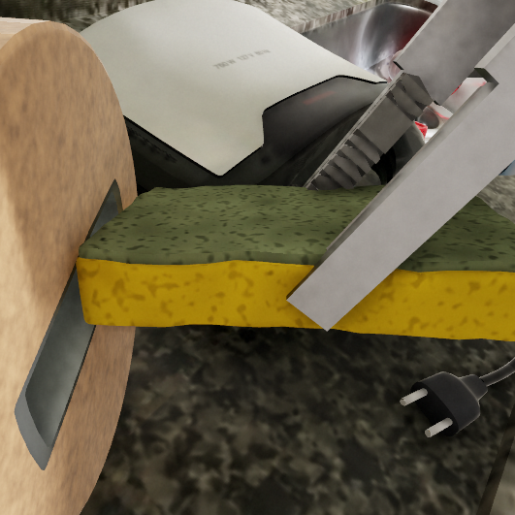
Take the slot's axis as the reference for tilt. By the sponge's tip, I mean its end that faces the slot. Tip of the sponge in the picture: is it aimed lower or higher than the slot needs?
lower
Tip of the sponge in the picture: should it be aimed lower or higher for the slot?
higher
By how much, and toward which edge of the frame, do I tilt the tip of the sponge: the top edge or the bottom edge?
3° toward the top edge
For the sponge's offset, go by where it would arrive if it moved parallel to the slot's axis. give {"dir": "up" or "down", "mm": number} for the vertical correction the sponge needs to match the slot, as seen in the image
{"dir": "down", "mm": 17.7}
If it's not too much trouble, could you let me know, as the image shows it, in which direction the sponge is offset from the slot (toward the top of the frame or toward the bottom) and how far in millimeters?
Toward the top of the frame, 17.7 mm
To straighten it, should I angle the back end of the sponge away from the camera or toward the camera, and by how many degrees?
Away from the camera, 3 degrees
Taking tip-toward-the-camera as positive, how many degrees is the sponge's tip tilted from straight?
-3 degrees
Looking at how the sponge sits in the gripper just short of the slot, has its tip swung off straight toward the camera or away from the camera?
Its tip has swung 3° away from the camera.
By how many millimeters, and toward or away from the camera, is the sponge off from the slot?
18.4 mm away from the camera.
